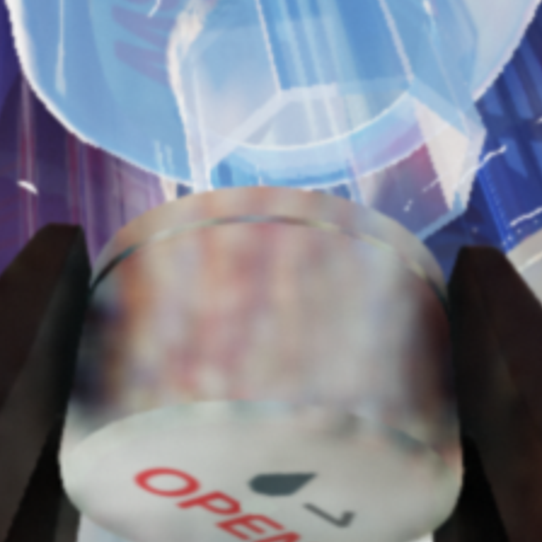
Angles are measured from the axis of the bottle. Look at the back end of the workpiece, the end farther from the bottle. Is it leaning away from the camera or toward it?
Toward it
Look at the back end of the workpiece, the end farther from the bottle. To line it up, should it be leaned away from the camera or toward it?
Away
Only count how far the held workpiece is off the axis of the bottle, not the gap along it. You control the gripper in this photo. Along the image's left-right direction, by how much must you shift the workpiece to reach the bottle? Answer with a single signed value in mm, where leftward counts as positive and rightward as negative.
-8.3 mm
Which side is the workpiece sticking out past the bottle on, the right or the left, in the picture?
left
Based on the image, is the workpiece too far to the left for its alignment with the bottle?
Yes
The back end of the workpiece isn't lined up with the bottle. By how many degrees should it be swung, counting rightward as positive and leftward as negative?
+10°
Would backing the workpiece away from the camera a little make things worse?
Yes
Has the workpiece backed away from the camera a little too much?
Yes
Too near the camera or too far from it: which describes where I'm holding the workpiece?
Too far from it.
